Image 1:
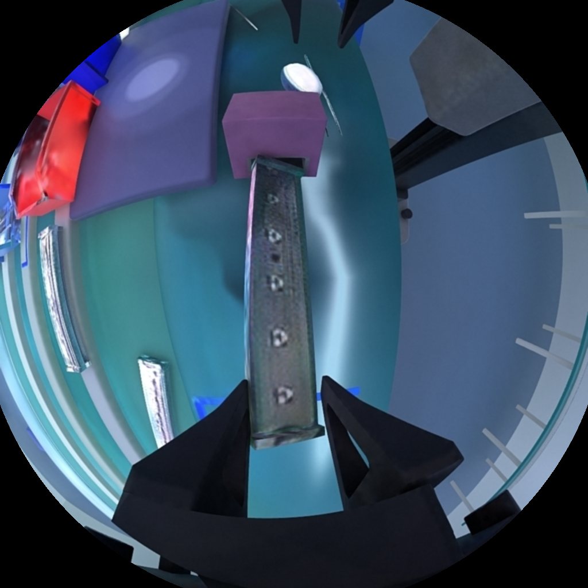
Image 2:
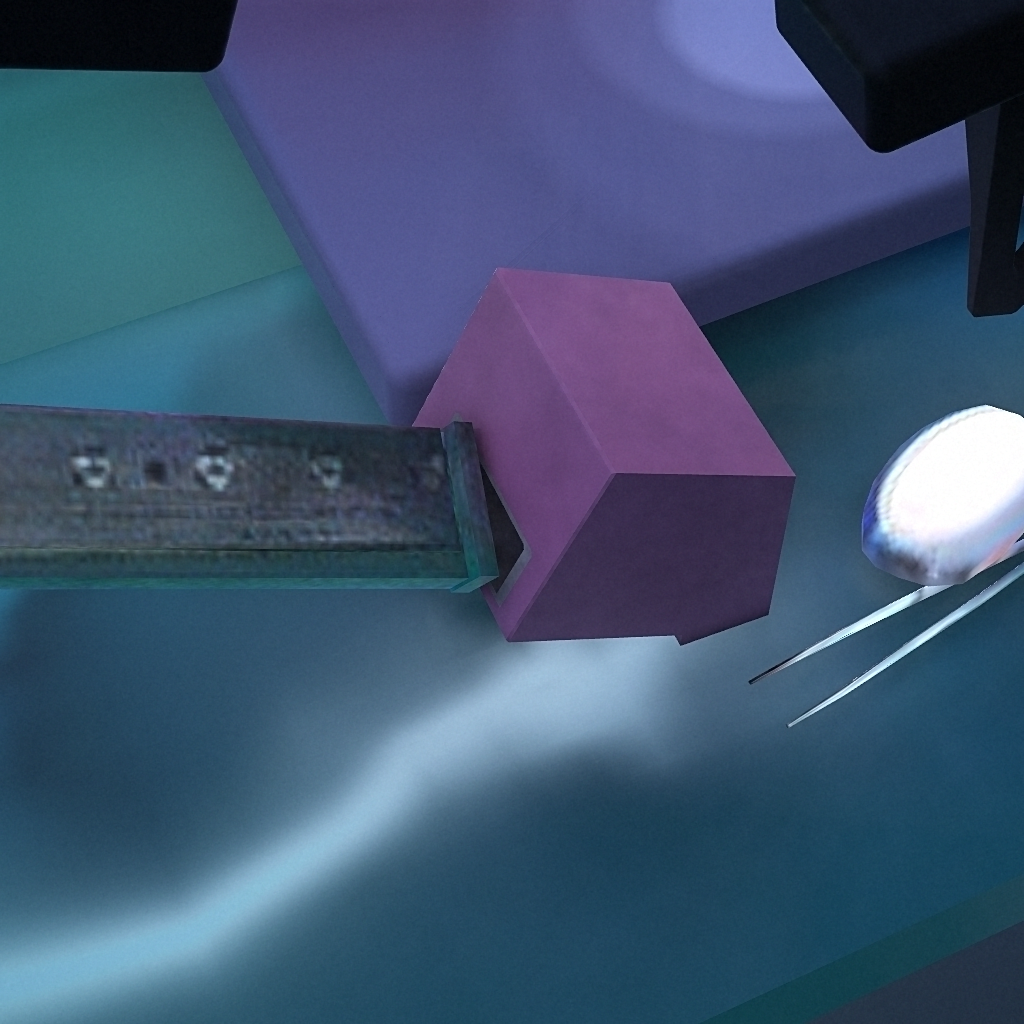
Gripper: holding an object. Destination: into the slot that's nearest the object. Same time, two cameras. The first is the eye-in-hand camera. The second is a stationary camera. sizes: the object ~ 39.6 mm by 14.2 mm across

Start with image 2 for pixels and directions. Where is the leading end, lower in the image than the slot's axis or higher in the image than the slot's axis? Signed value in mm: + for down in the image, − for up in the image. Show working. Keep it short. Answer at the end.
Leading end at (471, 506), slot at (477, 507)
Gap along the axis ≈ 2.1 mm
Pushed straight in, it lands at (478, 506)
Its miss has a component of 0.2 px up in the image
Scale that way ≈ 4.06 px/mm
Offset = 0.2 / 4.06 = 0.0 mm
Answer: 0.0
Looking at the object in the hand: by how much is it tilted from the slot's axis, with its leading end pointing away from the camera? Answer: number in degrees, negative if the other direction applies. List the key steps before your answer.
Leading end at (471, 506)
50 mm back along its center line: (292, 501)
If it were straight, that would be at (290, 505)
The difference has a component of 2.2 px towards the camera
At about 2.04 px/mm, that's 2.2 / 2.04 = 1.1 mm
Its rear end leans asin(1.1 / 50) = 1° that way, so its leading end points away from the camera
Answer: 1
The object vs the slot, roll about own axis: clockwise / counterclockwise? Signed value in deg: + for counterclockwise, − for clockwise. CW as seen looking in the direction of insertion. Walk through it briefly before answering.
Across its leading end, its midline runs from (458, 431) to (484, 583)
Matched to the slot, that would run from (441, 449) to (502, 566)
So it's rolled about 24° clockwise
Answer: -24
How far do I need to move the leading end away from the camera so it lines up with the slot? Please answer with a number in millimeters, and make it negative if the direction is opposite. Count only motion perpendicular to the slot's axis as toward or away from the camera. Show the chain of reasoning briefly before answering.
Image 2: leading end at (471, 506), slot at (477, 507)
Image 1: leading end at (278, 166), slot at (278, 165)
Let g be the gap along the axis, d the offset away from image 2's camera, and s the offset downward in image 2
s ≈ -0.1 mm
In image 2 it looks 1.6 mm out along the axis: 0.84 g + 0.55 d = 1.6
In image 1 it looks 0.1 mm across the axis (right is positive): -0.69 d + 0.73 s = 0.1
Solving: g = 2.1 mm, d = -0.3 mm
Answer: 0.3
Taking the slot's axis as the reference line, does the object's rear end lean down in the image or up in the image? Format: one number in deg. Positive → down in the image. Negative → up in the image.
-1
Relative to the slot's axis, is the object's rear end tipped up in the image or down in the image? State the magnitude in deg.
up, 1°
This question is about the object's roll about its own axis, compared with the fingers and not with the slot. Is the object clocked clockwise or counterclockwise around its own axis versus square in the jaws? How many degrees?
clockwise, 23°
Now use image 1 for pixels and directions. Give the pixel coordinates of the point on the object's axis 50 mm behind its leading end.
(278, 214)
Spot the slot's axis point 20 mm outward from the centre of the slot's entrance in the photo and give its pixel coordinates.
(278, 182)
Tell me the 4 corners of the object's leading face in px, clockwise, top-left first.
(257, 153), (304, 168), (296, 179), (251, 166)
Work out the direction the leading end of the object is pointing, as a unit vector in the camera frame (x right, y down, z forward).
[-0.05, -0.95, 0.29]
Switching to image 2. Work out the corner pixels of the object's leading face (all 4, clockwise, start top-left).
(443, 441), (473, 421), (501, 575), (469, 592)
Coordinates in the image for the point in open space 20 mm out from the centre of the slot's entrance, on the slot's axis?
(408, 506)
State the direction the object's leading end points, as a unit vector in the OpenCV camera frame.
[0.81, 0.02, 0.58]
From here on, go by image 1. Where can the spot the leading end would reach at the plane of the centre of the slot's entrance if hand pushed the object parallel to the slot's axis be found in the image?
(278, 165)
